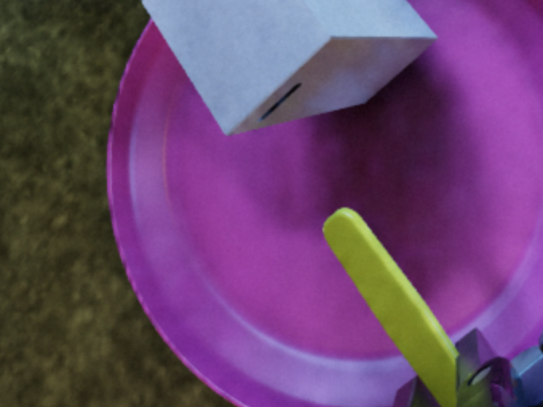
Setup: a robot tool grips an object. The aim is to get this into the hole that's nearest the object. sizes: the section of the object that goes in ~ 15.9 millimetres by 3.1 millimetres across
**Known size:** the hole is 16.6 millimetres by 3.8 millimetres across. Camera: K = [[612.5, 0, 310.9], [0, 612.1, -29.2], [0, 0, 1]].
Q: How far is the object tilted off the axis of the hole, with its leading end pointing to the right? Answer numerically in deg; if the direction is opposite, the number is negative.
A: -1

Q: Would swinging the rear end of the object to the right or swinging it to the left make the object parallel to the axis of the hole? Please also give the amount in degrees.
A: 1° left

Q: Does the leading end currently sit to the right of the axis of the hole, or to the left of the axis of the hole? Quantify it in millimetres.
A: 4.8 mm left

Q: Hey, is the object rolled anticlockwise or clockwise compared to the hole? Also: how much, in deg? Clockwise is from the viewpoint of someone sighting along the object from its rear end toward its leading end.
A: 23° anticlockwise

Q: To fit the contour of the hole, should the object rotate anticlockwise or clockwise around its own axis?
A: Clockwise
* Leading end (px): (332, 214)
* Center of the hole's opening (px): (279, 102)
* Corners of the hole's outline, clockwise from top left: (255, 122), (296, 83), (303, 82), (262, 120)
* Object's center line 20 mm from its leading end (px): (382, 285)
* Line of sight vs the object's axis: 90°
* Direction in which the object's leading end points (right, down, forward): [-0.59, -0.74, 0.31]
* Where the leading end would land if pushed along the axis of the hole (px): (265, 114)
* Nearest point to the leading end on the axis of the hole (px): (347, 202)
